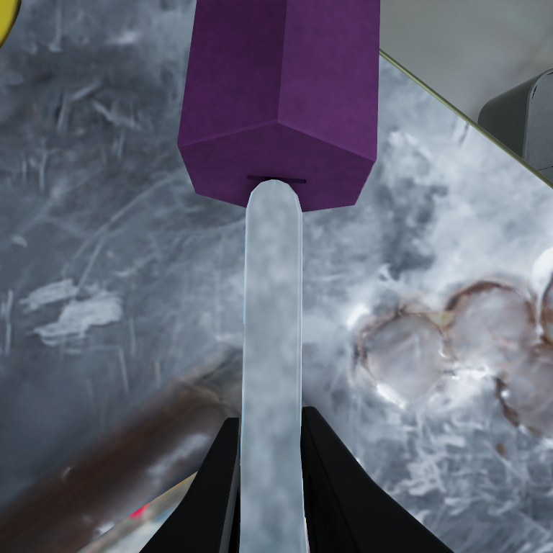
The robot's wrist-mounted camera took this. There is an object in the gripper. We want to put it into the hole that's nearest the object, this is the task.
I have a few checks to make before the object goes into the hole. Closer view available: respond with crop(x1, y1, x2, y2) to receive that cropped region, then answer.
crop(90, 90, 370, 370)
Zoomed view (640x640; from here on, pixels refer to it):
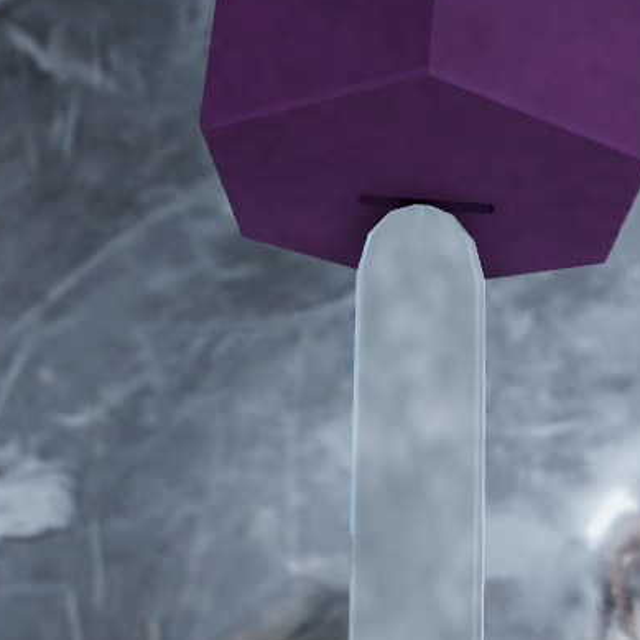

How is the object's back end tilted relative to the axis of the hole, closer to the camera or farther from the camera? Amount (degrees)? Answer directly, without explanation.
3 degrees farther

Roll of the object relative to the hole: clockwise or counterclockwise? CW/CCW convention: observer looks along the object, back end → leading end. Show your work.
Across its leading end, its midline runs from x=386, y=204 to x=457, y=209
Matched to the hole, that would run from x=386, y=206 to x=457, y=207
So it's rolled about 8° clockwise
=> clockwise
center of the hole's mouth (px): x=425, y=204
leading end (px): x=422, y=206
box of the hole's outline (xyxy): [354, 194, 495, 214]
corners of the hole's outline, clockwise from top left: x=354, y=194, x=495, y=204, x=494, y=214, x=355, y=204
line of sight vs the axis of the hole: 64 degrees
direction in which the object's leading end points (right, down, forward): [0.01, -0.98, 0.18]

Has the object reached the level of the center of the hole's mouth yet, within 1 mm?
yes
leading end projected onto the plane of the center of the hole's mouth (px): x=422, y=202
